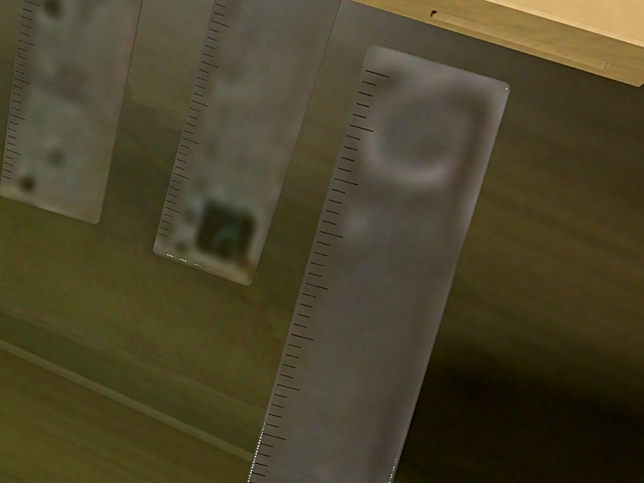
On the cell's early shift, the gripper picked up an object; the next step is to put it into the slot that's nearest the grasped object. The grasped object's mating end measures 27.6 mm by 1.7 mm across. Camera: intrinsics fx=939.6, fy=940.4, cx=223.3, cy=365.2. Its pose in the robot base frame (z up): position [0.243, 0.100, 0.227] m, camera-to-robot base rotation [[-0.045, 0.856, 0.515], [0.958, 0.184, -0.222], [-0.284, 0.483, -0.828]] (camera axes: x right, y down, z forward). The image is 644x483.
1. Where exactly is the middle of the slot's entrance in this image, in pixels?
(518, 39)
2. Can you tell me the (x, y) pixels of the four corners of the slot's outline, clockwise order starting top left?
(431, 9), (611, 63), (604, 69), (429, 17)
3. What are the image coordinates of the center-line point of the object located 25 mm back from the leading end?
(401, 197)
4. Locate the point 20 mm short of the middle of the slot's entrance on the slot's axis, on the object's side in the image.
(475, 154)
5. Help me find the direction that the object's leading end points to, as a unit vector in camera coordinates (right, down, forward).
[0.26, -0.95, -0.15]
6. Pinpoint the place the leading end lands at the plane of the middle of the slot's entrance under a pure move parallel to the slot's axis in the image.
(450, 37)
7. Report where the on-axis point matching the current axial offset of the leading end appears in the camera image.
(507, 67)
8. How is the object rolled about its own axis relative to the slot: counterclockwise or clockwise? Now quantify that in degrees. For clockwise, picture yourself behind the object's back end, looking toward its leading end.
11 deg clockwise
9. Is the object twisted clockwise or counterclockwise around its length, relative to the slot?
Clockwise
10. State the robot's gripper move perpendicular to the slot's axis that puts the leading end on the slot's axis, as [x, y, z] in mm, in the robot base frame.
[-2.7, 11.7, 10.4]
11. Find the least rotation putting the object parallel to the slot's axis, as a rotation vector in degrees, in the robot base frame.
[1, -1, -3]
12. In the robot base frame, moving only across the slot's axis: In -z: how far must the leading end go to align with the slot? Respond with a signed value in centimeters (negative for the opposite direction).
-1.04
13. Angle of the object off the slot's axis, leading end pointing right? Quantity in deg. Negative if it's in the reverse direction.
-4
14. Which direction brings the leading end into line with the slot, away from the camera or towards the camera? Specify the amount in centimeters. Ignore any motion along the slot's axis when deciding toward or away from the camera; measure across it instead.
1.13 cm towards
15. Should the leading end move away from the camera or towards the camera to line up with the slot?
Towards
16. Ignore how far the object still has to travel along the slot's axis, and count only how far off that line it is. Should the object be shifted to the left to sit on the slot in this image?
No
